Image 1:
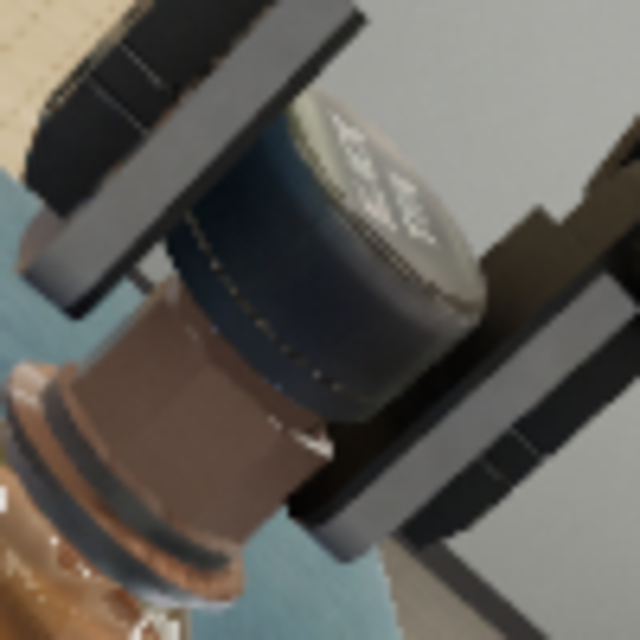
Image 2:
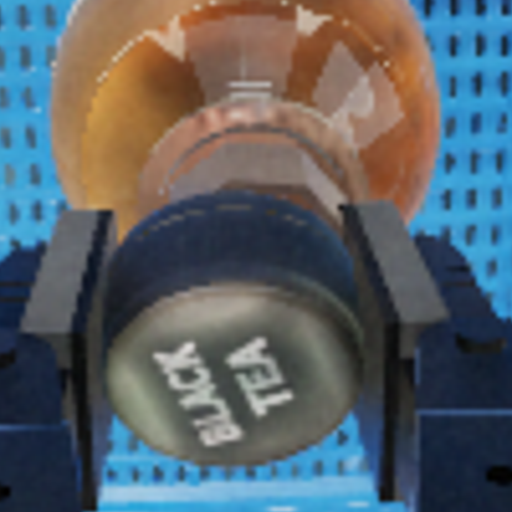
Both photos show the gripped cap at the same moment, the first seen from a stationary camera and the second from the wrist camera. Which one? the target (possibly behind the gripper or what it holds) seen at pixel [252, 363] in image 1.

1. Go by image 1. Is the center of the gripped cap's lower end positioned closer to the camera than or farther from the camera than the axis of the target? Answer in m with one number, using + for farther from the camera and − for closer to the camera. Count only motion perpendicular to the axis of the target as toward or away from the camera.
-0.001
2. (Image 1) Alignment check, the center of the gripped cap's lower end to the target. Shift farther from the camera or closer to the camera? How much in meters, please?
farther, 0.001 m
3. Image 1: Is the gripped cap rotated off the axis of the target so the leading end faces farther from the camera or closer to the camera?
farther
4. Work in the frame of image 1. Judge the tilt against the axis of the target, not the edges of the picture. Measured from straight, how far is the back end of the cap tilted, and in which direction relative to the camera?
10°, toward the camera
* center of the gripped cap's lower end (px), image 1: (267, 300)
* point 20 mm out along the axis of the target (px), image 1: (398, 222)
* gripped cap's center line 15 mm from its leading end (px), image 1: (380, 201)
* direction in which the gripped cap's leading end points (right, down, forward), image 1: [-0.72, 0.58, 0.37]
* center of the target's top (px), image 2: (258, 268)
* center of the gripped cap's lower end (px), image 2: (230, 292)
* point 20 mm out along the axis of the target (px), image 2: (265, 351)
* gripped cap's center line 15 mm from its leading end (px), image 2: (233, 377)
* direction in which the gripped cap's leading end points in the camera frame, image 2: [-0.01, -0.39, 0.92]
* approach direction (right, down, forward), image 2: [0.00, -0.21, 0.98]
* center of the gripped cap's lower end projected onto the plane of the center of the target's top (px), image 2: (229, 270)
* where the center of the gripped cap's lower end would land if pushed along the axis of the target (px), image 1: (226, 340)
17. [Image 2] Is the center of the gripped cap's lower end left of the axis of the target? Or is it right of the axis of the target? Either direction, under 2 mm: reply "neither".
left
